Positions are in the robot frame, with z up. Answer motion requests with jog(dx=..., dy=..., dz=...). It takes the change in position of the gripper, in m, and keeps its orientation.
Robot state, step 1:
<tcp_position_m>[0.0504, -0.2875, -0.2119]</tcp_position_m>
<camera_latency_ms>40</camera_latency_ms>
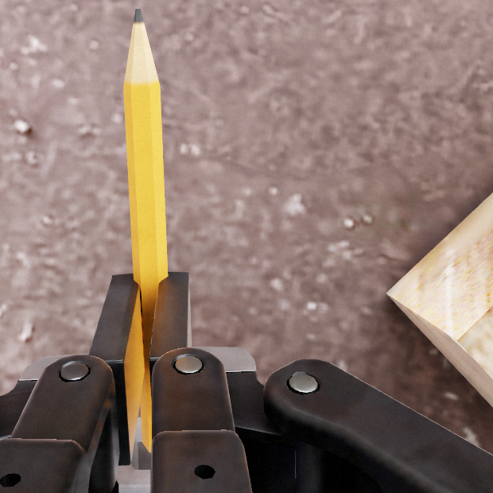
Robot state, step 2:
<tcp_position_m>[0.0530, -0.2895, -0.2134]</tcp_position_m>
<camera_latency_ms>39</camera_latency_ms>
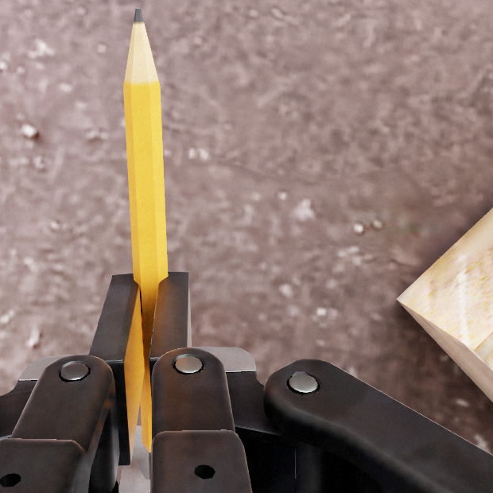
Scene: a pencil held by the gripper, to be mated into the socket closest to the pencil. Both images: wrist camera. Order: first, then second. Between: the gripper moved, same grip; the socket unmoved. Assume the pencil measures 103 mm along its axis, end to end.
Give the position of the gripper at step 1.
[0.0504, -0.2875, -0.2119]

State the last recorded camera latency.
39 ms

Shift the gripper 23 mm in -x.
jog(dx=-0.0230, dy=0.0000, dz=0.0000)
